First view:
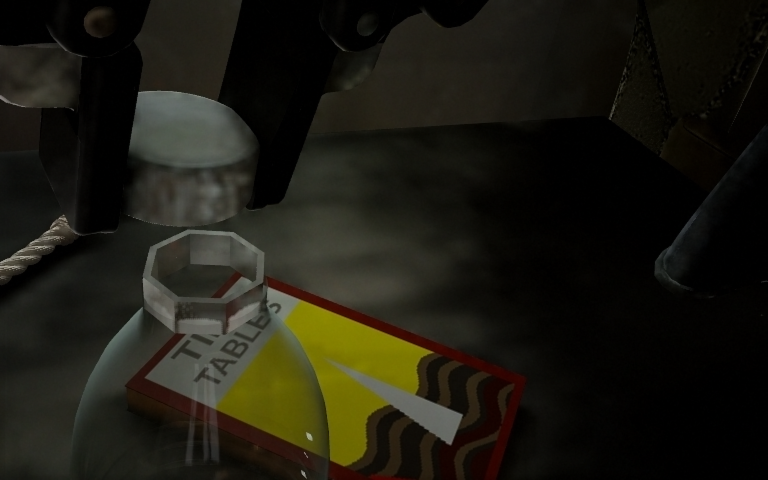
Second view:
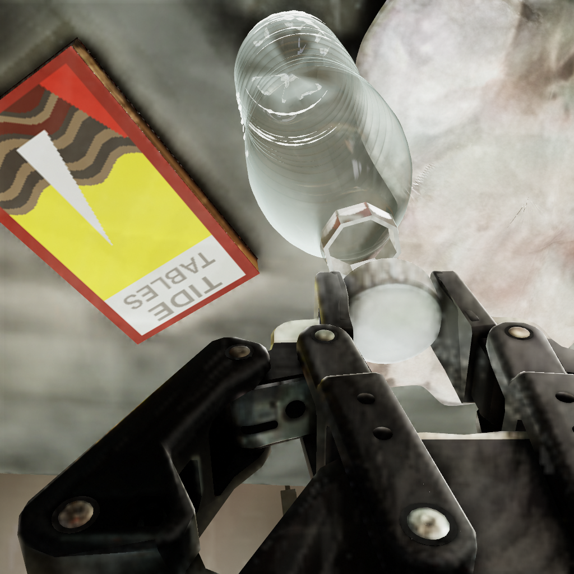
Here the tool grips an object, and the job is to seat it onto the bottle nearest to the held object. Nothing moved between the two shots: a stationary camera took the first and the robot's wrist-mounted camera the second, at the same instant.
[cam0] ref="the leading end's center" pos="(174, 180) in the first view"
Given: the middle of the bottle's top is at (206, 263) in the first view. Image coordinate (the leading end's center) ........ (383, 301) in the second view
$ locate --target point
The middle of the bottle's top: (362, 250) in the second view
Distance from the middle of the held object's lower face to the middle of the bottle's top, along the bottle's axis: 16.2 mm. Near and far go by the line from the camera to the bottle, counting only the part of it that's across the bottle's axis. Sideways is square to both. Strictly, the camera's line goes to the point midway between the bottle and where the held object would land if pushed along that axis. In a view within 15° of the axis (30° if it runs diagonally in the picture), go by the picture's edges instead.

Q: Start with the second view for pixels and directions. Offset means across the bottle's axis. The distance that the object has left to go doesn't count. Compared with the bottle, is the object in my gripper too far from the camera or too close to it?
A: It's too far from the camera.
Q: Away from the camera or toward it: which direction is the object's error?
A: Away from the camera.
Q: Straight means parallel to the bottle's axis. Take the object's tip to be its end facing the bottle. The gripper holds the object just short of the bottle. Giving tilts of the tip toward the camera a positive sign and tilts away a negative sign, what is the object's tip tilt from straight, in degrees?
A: -5°
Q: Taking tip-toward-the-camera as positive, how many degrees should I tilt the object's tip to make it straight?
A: 5 degrees
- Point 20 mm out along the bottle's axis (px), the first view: (207, 179)
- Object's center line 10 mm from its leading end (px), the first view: (179, 135)
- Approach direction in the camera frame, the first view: [-0.16, 0.80, 0.58]
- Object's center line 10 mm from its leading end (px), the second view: (389, 321)
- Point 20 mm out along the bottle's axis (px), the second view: (378, 289)
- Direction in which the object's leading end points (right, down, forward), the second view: [-0.03, -0.55, 0.84]
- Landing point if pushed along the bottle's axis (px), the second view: (371, 269)
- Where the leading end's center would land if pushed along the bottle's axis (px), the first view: (175, 248)
